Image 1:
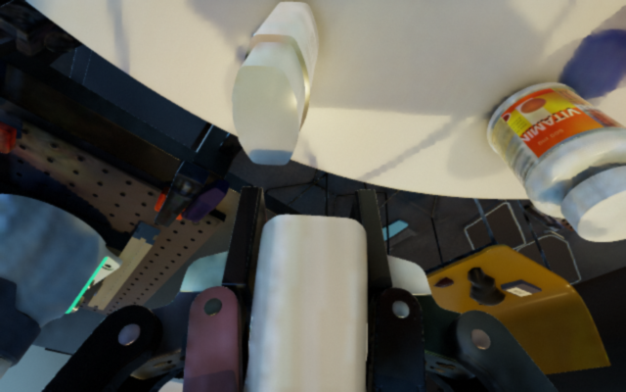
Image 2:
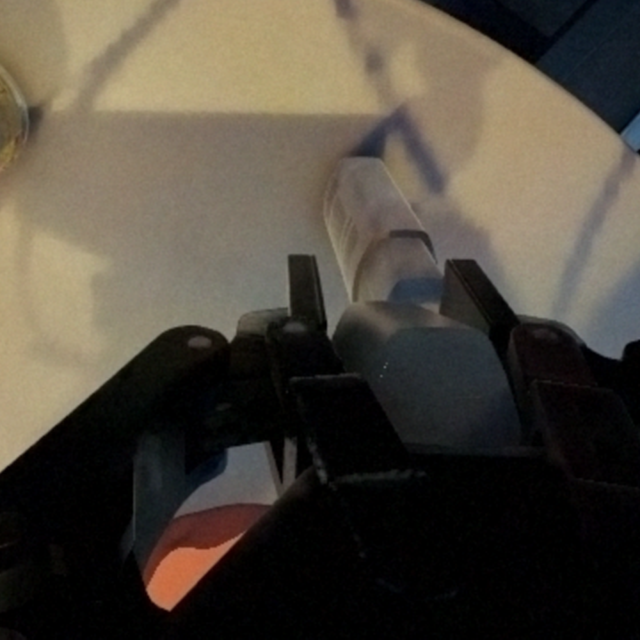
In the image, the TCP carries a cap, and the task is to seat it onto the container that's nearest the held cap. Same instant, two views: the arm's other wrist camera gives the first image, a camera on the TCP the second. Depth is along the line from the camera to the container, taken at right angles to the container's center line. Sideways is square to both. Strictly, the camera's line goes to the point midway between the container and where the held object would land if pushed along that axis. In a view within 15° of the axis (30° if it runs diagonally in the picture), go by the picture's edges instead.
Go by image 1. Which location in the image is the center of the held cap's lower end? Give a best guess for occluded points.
[313, 236]

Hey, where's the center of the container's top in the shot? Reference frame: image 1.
[266, 121]

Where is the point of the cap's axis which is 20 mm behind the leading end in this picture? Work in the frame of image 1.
[309, 311]

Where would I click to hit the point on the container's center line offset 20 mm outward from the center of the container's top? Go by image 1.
[255, 152]

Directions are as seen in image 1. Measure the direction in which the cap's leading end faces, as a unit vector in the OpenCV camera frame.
[0.06, -0.94, 0.34]

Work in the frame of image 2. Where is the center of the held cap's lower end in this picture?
[381, 397]

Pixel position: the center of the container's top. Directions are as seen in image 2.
[414, 335]

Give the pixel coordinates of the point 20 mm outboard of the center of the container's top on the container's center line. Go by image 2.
[432, 378]

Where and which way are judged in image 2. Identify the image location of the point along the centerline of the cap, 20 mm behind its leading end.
[403, 422]

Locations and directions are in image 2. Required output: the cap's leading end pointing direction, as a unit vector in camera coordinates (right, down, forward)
[-0.02, 0.04, 1.00]

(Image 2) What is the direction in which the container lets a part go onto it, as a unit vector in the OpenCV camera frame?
[-0.02, -0.42, 0.91]

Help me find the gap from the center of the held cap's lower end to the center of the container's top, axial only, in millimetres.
42

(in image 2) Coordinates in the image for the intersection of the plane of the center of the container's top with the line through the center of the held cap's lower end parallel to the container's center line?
[351, 300]

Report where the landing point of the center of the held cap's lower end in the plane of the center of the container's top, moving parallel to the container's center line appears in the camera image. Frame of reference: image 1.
[319, 153]

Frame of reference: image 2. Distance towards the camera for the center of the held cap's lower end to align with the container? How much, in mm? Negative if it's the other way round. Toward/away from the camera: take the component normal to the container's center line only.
-19

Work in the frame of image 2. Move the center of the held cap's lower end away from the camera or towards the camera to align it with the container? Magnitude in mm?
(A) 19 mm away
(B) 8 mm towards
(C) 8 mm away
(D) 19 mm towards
A

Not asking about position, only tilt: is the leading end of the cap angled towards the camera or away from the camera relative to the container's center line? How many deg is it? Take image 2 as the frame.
26° away

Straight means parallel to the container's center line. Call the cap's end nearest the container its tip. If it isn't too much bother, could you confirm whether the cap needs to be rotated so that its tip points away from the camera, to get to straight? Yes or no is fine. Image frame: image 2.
No

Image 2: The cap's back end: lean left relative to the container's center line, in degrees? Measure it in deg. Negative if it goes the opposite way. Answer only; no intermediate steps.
-10

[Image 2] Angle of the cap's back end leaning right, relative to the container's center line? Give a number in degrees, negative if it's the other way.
10

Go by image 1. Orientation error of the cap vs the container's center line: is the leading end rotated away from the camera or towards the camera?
towards
